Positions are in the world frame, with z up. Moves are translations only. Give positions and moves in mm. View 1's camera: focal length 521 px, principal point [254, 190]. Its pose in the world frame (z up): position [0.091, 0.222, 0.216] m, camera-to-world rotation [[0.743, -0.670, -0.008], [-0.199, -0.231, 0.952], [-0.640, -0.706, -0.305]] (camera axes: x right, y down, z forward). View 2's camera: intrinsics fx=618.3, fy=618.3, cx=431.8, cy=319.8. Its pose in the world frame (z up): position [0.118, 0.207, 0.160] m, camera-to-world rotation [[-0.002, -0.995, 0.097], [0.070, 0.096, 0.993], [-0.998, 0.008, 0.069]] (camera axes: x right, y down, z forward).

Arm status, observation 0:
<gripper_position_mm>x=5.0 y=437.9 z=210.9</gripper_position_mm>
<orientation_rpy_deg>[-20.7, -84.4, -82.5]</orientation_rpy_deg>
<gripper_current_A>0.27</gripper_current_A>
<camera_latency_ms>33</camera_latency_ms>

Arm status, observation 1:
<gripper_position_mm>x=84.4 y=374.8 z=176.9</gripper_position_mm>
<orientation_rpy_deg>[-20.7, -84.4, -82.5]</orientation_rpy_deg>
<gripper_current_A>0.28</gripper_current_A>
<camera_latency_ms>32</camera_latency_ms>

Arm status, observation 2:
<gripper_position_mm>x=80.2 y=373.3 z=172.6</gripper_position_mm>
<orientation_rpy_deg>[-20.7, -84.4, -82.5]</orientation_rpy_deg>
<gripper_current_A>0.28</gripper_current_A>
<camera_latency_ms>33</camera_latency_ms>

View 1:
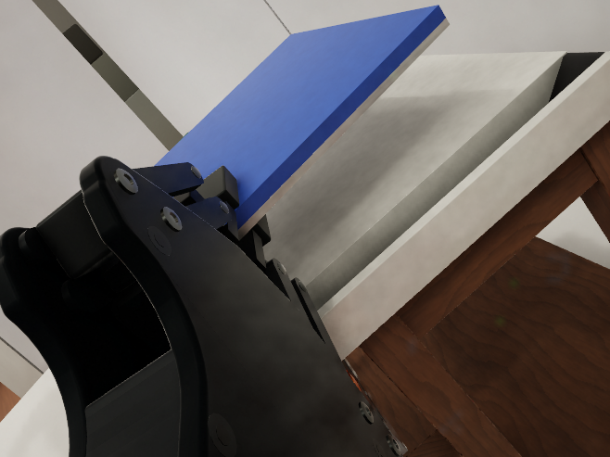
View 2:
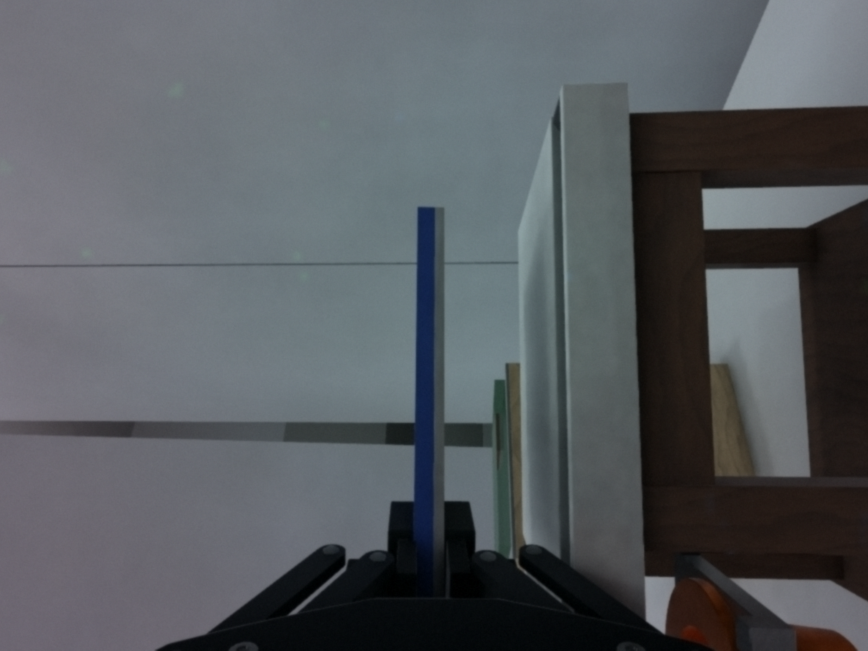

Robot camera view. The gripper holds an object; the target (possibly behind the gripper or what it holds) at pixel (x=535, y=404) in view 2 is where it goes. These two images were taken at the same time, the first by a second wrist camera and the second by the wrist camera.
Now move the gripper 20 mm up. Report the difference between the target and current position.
x=0.0 y=0.0 z=20.0
